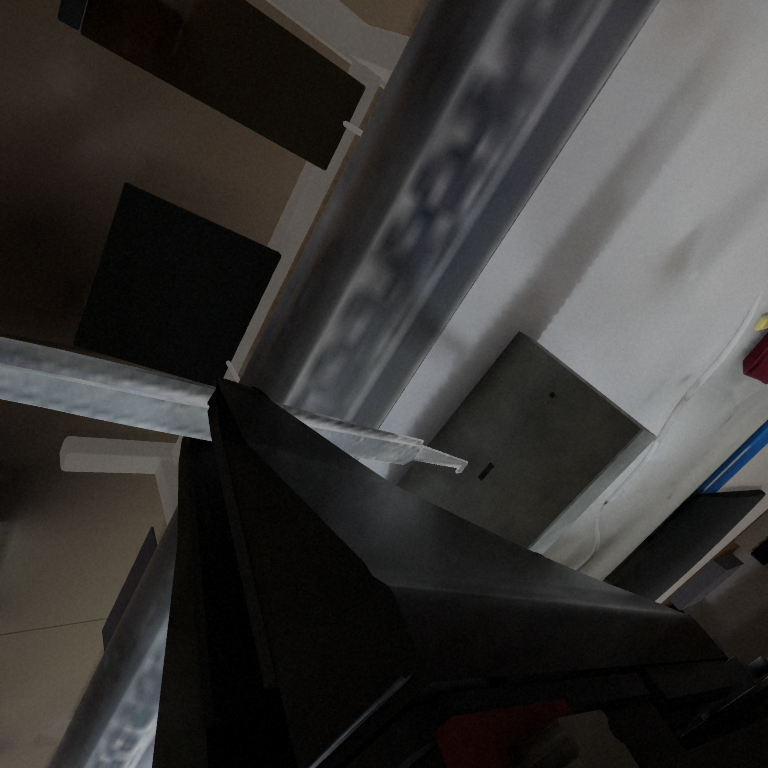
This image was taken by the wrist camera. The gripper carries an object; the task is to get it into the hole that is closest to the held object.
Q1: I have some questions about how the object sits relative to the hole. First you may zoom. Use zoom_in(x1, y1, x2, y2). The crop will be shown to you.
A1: zoom_in(420, 420, 530, 530)
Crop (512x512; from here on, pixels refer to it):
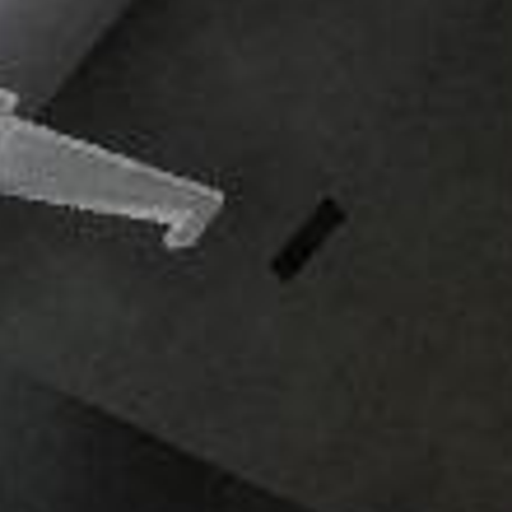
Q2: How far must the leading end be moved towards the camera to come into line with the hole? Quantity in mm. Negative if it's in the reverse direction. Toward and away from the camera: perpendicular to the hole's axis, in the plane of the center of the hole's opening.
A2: 3.1
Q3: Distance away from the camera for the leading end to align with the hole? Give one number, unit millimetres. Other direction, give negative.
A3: -3.1
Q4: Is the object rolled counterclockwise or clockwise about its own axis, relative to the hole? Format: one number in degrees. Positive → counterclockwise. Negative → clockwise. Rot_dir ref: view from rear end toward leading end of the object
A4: -1
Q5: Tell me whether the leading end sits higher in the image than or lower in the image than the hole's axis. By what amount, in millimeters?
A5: 0.1 mm higher
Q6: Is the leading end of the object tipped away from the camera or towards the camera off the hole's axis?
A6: away
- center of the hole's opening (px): (306, 240)
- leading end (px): (207, 220)
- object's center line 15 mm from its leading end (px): (111, 201)
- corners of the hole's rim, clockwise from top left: (328, 195), (345, 215), (285, 285), (268, 264)
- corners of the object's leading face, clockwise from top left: (225, 191), (234, 201), (189, 249), (181, 239)
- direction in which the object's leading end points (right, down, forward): [0.63, 0.22, 0.74]
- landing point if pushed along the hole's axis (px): (276, 233)
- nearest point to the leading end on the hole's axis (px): (238, 227)
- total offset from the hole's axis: 3.1 mm
